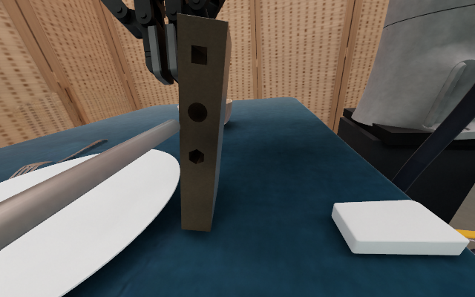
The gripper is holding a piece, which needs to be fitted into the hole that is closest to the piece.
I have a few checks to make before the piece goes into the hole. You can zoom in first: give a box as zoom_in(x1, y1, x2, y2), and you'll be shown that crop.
zoom_in(110, 50, 230, 170)
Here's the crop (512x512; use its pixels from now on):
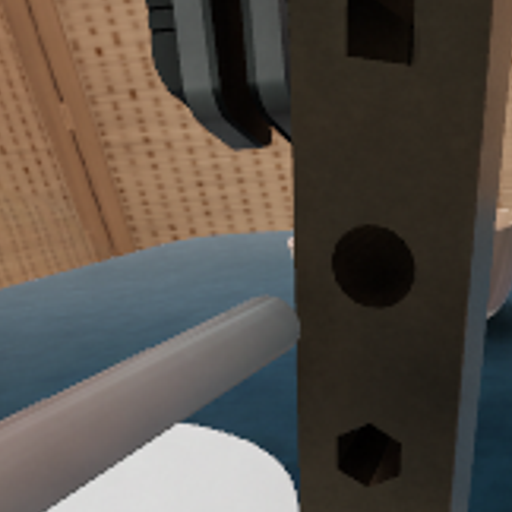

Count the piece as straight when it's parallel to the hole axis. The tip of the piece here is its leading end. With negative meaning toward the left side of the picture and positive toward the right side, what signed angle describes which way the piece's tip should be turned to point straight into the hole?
-7°

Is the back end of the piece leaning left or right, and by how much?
Left, 7°

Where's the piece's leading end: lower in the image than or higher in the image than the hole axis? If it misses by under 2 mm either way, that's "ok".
lower

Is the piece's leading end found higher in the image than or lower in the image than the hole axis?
lower

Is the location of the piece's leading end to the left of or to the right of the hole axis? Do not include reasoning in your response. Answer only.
left

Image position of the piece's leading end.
(275, 322)

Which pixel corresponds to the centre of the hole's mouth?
(373, 267)

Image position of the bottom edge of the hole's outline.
(377, 308)

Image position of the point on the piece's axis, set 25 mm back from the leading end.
(97, 424)

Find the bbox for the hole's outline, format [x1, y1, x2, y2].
[332, 224, 415, 308]

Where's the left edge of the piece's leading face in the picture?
(248, 321)

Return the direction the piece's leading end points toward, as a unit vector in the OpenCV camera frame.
[0.12, -0.41, 0.90]

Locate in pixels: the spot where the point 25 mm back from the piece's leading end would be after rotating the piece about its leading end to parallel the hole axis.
(143, 425)

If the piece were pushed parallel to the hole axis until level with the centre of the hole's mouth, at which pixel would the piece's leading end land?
(317, 289)
